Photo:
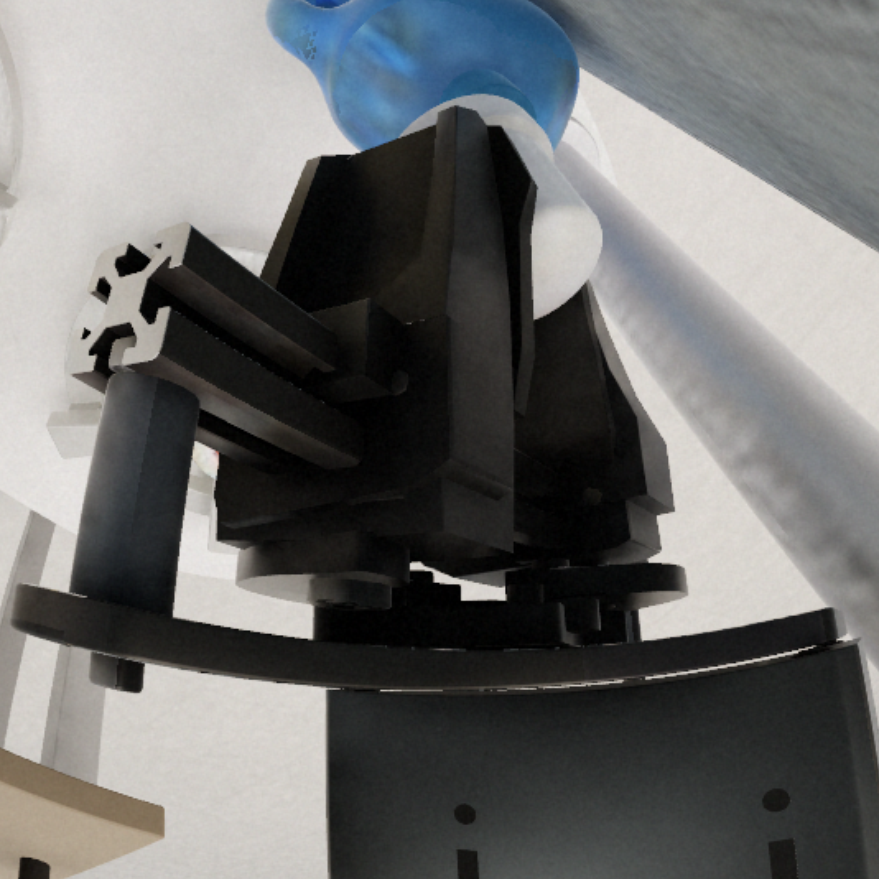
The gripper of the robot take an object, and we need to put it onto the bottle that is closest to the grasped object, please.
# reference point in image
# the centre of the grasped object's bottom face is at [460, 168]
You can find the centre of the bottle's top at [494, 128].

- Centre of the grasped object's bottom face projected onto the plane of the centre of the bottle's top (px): [440, 134]
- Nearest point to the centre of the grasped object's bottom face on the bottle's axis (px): [522, 161]
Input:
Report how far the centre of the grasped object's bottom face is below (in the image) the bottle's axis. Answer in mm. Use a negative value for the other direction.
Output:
0.2
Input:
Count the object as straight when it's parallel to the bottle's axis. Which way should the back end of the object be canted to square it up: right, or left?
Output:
It should be canted left.
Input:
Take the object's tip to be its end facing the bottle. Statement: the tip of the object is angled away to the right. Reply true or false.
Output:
false
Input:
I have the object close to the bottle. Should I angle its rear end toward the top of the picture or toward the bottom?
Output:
Top
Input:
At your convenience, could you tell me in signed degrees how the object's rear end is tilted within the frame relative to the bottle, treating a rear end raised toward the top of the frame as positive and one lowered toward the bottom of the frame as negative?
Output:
-16°
